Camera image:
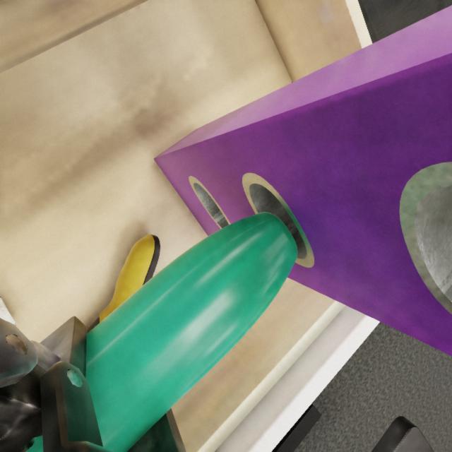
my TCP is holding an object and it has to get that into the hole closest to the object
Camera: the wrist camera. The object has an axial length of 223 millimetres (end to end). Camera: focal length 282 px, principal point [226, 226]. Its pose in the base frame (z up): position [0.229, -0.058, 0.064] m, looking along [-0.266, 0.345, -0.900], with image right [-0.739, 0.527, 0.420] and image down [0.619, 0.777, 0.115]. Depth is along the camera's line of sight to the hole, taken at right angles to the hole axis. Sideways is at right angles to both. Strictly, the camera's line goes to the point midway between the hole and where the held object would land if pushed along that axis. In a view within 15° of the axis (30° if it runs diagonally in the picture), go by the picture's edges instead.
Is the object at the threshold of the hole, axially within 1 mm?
yes

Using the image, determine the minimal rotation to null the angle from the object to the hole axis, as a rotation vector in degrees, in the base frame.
[0, -3, -1]

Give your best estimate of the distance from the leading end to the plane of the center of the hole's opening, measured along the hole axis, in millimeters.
0.8

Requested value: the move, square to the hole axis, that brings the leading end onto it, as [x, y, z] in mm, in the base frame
[0.0, -3.5, -3.7]

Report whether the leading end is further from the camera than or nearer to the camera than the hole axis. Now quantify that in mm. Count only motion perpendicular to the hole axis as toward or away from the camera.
1.5 mm nearer

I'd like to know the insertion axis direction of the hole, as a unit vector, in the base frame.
[-1.00, 0.00, 0.00]

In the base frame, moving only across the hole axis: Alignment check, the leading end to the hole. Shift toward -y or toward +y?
-y

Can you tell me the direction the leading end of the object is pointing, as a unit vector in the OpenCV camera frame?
[0.75, -0.63, 0.21]

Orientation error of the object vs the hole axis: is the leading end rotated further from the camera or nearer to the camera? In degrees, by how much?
3 degrees nearer

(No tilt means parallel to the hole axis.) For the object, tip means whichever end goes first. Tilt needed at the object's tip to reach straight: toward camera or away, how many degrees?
Away, 3°

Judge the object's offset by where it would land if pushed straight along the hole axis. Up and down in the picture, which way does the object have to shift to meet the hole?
Up

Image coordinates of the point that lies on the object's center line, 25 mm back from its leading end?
[244, 267]

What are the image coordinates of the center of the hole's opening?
[277, 223]

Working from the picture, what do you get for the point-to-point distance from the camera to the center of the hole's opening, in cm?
13.2 cm

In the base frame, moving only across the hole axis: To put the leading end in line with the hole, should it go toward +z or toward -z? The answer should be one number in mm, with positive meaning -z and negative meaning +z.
3.7

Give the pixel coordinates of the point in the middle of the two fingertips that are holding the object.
[103, 377]

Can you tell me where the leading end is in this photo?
[284, 231]
